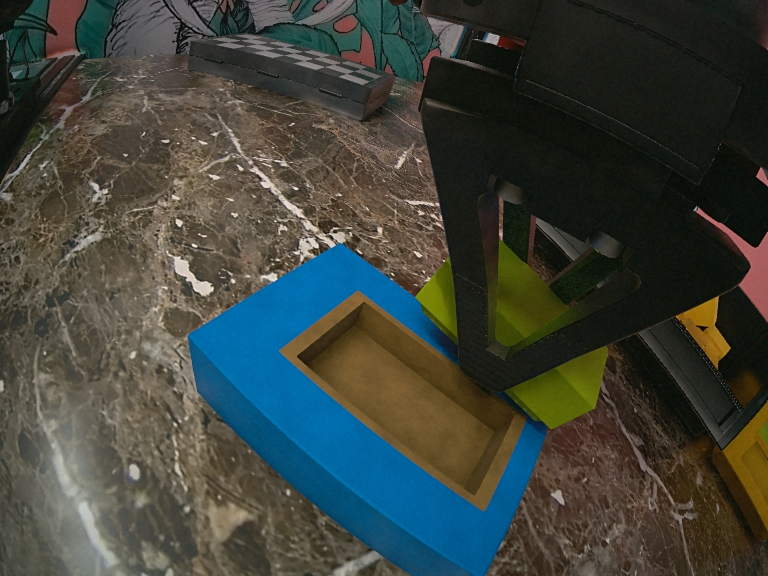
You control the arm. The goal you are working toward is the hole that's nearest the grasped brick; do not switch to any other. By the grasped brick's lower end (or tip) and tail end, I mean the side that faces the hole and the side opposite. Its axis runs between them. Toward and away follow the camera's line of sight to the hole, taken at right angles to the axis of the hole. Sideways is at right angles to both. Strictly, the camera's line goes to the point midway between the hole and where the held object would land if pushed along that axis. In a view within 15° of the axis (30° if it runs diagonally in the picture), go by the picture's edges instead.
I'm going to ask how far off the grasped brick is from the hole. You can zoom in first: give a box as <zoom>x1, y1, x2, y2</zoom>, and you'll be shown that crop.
<zoom>240, 126, 690, 576</zoom>
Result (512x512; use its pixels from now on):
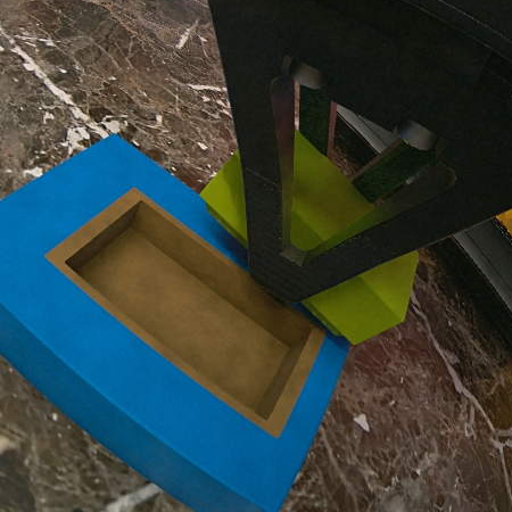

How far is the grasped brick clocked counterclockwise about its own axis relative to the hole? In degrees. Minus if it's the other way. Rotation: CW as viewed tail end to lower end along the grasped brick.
-1

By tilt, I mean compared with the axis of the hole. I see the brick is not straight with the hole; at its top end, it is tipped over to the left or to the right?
It is tipped to the right.

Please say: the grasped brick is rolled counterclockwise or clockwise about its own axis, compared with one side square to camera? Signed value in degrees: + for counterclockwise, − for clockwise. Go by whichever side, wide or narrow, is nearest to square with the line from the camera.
13

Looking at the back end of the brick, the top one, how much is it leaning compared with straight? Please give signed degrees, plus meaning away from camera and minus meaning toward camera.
-2°

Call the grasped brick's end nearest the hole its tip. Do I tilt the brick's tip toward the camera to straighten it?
Yes.

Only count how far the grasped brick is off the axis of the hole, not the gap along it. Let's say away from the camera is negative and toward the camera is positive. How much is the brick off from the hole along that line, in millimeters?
-29.9 mm

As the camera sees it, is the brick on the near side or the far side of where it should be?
the far side

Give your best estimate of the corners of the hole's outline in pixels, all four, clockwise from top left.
(63, 262), (141, 199), (312, 328), (267, 421)

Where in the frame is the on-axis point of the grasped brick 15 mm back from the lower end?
(321, 226)

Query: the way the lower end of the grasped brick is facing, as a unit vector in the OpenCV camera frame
[-0.41, 0.57, 0.71]

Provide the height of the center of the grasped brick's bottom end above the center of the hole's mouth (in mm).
10.4 mm

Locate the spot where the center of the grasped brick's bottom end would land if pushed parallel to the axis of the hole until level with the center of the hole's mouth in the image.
(273, 269)

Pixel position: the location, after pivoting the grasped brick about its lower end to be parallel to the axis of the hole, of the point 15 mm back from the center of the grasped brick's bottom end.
(315, 220)
